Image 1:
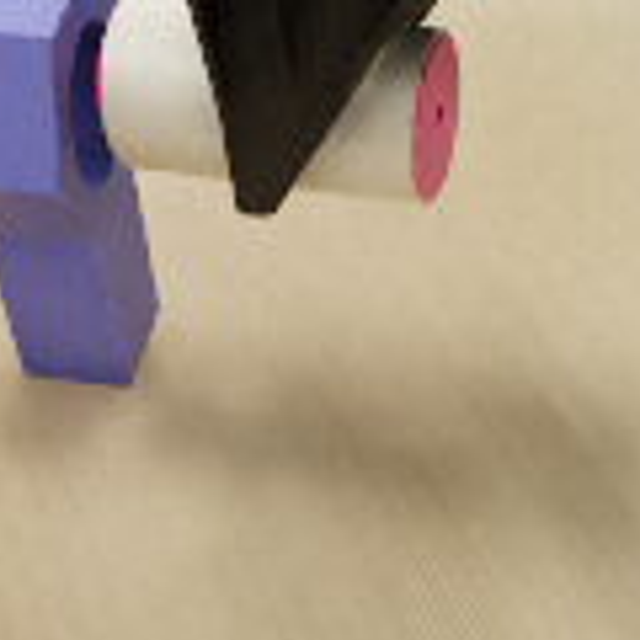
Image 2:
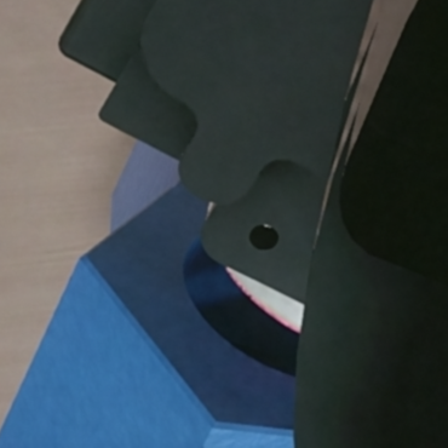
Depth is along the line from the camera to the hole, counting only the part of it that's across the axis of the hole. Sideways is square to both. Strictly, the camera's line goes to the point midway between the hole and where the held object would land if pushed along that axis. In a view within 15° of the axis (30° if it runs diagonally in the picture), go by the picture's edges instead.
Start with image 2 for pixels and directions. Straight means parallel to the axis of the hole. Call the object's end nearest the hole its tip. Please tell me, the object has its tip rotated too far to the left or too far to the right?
Too far to the left.
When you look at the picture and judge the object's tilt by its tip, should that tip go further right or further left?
The tip should go further right.
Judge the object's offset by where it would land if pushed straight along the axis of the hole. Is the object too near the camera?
Yes
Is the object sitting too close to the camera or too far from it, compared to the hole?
Too close
